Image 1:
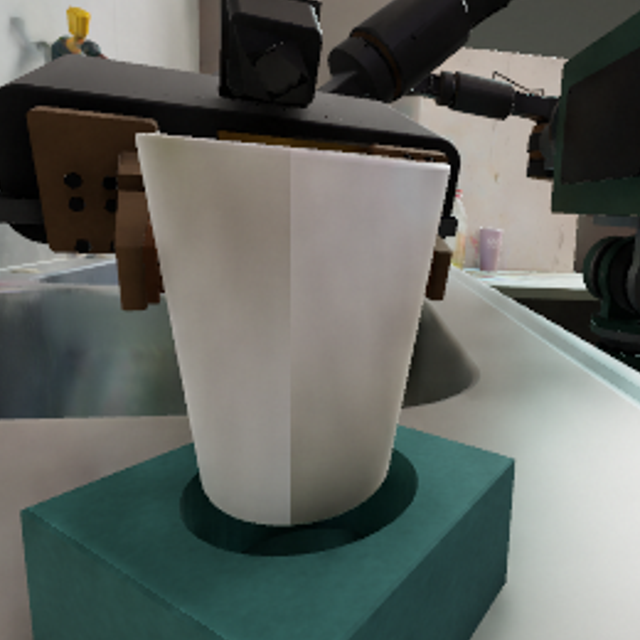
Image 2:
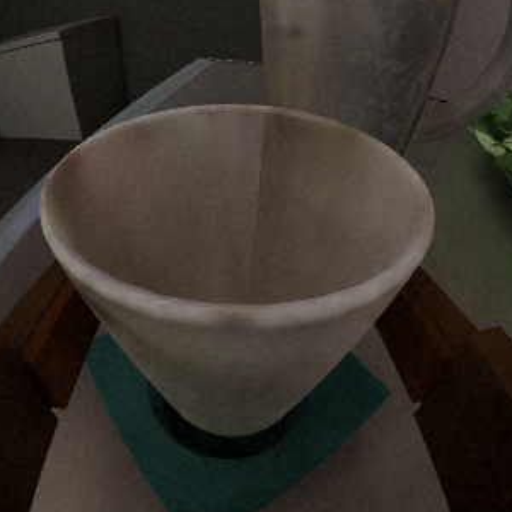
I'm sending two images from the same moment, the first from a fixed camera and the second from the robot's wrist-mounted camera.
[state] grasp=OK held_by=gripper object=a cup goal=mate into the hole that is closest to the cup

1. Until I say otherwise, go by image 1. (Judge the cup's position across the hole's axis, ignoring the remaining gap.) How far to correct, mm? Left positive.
-1.5 mm

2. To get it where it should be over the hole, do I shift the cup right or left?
right

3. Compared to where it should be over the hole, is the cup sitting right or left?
left

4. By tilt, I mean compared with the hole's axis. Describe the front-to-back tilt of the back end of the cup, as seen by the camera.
Leaning toward the camera

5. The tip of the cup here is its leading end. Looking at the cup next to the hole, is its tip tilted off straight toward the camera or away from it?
Its tip is tilted off away from the camera.

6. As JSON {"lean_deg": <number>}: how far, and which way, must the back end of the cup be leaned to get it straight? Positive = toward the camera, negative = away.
{"lean_deg": -6}
